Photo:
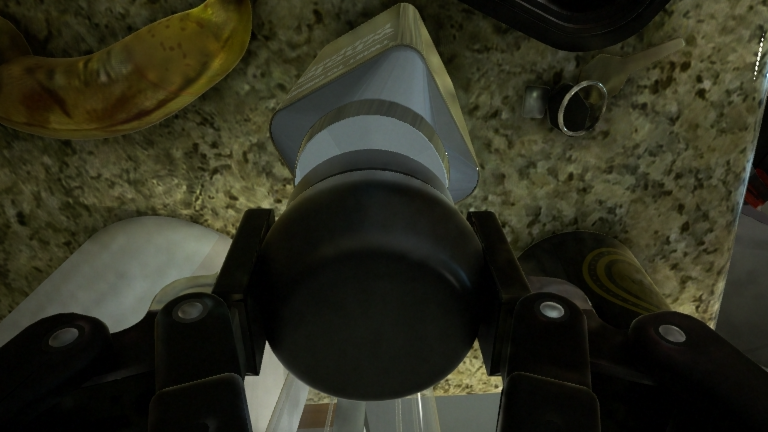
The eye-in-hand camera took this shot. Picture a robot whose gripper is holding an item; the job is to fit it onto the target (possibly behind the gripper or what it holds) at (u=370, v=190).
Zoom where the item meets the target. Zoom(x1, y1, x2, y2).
zoom(170, 92, 510, 432)
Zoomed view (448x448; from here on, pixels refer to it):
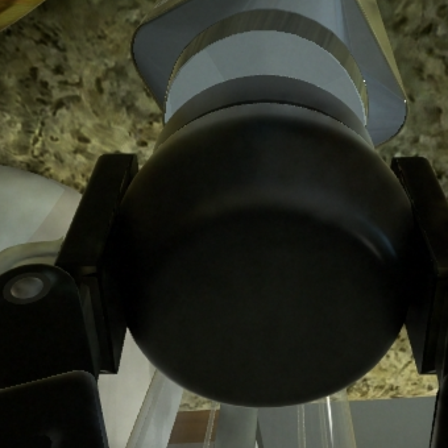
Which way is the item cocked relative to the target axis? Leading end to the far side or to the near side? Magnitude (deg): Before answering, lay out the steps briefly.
Leading end at [264, 179]
30 mm back along its center line: [266, 267]
If it were straight, that would be at [253, 266]
The difference has a component of 0.1 px to the near side
At about 4.74 px/mm, that's 0.1 / 4.74 = 0.0 mm
Its tail end leans asin(0.0 / 30) = 0° that way
So: 0°
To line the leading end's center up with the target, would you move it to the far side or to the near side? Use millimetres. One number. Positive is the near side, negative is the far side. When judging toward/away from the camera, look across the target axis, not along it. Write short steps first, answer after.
Leading end at [264, 179], target at [264, 129]
Gap along the axis ≈ 2.5 mm
Pushed straight on, it lands at [265, 173]
Its miss has a component of 43.5 px to the far side
Scale that way ≈ 4.25 px/mm
Offset = 43.5 / 4.25 = 10.2 mm
So: 10.2
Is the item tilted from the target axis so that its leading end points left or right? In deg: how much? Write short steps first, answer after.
Leading end at [264, 179]
30 mm back along its center line: [266, 267]
If it were straight, that would be at [253, 266]
The difference has a component of 13.1 px right
At about 5.88 px/mm, that's 13.1 / 5.88 = 2.2 mm
Its tail end leans asin(2.2 / 30) = 4° that way, so its leading end points left
So: 4° left
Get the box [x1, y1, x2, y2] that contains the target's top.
[162, 30, 367, 215]
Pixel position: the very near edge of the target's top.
[277, 29]
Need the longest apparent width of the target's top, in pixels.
207
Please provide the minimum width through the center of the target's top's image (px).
185
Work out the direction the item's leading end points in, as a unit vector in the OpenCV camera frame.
[-0.04, -0.48, 0.88]
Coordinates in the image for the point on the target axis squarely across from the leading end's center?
[263, 134]
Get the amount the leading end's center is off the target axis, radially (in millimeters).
10.3
